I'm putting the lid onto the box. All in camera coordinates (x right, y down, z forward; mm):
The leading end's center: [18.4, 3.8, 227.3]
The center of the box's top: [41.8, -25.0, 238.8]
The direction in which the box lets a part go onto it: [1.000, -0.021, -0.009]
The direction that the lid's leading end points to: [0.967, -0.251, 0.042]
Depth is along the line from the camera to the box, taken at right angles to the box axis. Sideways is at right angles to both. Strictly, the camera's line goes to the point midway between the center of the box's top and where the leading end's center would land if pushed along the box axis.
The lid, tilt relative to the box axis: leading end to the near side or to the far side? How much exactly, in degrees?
far side, 4 degrees

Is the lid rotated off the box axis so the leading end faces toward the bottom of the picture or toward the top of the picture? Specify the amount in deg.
up, 13 degrees

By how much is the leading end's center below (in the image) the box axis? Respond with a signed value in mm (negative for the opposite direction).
28

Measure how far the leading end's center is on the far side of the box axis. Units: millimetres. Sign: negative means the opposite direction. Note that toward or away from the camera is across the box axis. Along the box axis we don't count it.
-13
